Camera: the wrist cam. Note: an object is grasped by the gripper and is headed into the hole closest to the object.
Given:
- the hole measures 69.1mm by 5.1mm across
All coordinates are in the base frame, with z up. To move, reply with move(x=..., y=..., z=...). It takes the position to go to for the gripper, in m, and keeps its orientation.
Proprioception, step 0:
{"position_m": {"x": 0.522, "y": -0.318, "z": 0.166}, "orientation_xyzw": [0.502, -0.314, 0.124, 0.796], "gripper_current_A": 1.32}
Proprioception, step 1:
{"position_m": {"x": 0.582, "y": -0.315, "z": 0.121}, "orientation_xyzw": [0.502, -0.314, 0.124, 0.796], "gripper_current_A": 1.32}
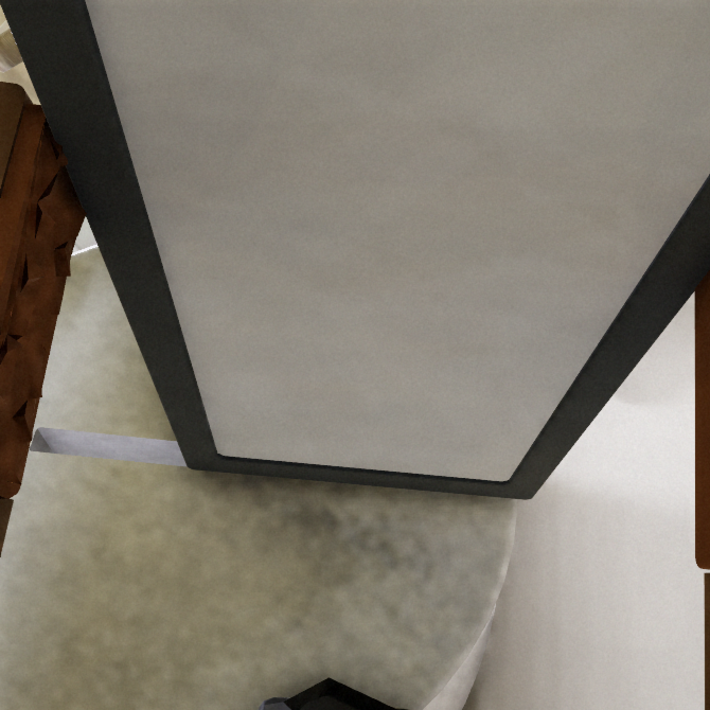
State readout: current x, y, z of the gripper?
{"x": 0.582, "y": -0.315, "z": 0.121}
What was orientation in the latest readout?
[0.502, -0.314, 0.124, 0.796]
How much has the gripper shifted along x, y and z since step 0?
{"x": 0.060, "y": 0.003, "z": -0.045}
